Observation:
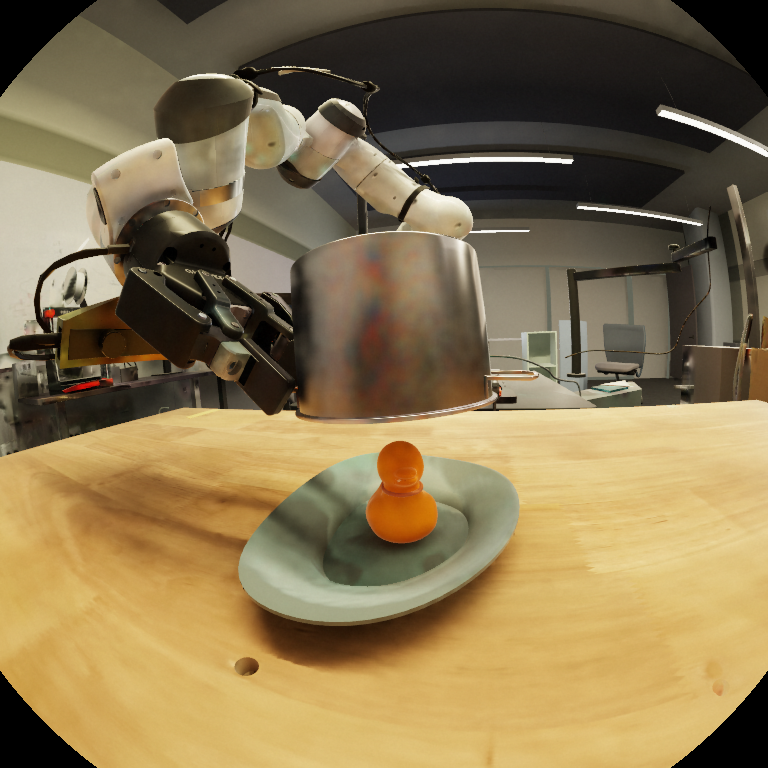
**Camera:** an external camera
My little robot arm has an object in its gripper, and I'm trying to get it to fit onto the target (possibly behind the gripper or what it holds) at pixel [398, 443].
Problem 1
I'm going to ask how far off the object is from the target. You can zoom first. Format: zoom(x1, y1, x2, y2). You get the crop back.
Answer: zoom(270, 230, 600, 560)
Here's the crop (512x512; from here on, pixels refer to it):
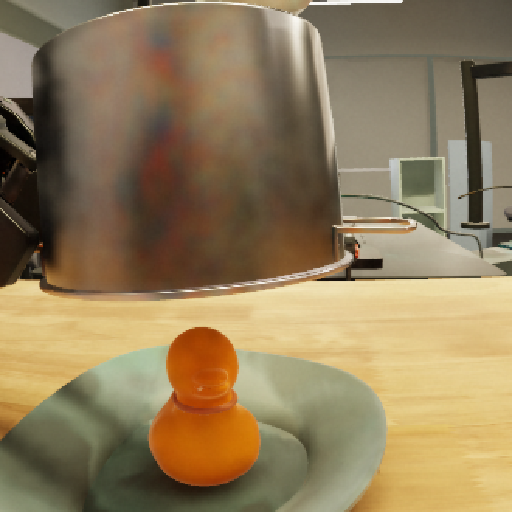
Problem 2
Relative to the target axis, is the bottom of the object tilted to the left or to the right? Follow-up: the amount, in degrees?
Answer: right, 3 degrees
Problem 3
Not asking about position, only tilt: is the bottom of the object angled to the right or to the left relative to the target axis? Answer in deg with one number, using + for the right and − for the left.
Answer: 3
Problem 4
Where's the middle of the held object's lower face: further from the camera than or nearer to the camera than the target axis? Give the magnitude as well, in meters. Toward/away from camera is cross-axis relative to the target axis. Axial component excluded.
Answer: nearer, 0.0002 m
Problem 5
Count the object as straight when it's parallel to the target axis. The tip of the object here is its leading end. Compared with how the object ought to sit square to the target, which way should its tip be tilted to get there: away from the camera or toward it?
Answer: Away from the camera
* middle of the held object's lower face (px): (195, 270)
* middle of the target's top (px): (200, 331)
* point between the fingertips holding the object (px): (59, 257)
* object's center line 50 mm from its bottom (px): (180, 110)
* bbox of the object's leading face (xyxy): [40, 250, 353, 303]
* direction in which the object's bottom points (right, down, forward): [0.09, 0.99, 0.07]
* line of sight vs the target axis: 73 degrees
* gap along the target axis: 0.0199 m
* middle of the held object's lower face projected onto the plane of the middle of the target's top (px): (198, 332)
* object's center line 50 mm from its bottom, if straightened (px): (188, 108)
